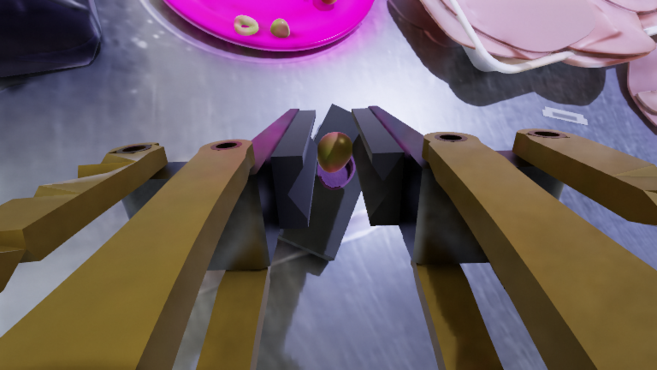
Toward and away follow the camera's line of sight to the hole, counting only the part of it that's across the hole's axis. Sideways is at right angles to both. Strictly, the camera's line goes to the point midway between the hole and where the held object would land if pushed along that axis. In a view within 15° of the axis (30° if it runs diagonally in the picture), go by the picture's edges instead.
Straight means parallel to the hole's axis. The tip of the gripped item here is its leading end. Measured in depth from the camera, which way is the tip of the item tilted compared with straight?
Away from the camera
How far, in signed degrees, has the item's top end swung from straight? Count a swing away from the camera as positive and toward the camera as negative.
-8.2°
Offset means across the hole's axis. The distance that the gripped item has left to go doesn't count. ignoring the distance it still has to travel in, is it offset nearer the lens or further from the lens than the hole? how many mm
nearer the lens, 3 mm
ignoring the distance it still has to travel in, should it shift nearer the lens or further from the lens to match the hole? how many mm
further from the lens, 3 mm
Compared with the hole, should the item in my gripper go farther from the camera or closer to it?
It should go farther from the camera.
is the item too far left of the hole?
yes
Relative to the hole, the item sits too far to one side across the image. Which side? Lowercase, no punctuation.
left
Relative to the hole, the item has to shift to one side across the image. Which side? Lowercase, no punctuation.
right
